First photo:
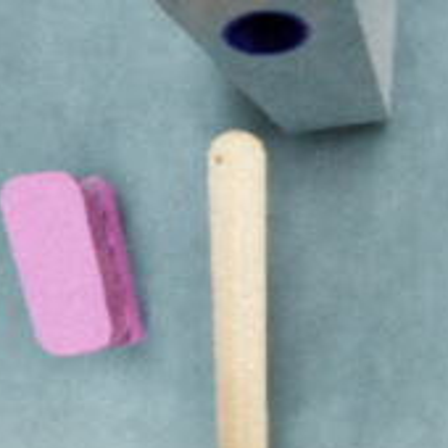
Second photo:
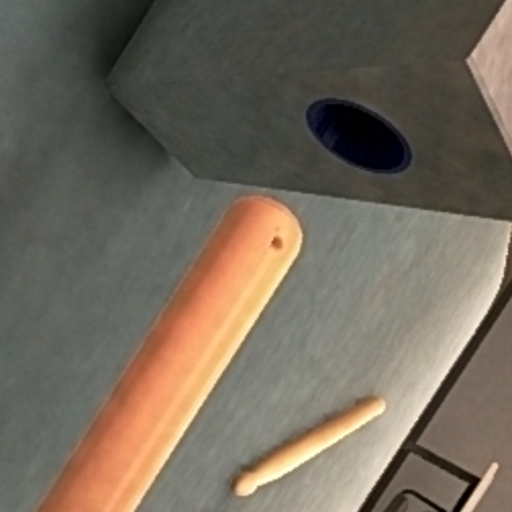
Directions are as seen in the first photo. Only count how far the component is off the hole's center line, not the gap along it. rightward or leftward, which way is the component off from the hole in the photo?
leftward
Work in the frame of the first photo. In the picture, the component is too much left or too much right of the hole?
Too much left
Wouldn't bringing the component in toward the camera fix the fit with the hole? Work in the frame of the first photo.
Yes
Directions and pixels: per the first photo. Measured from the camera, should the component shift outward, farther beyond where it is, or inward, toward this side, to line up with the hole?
Inward
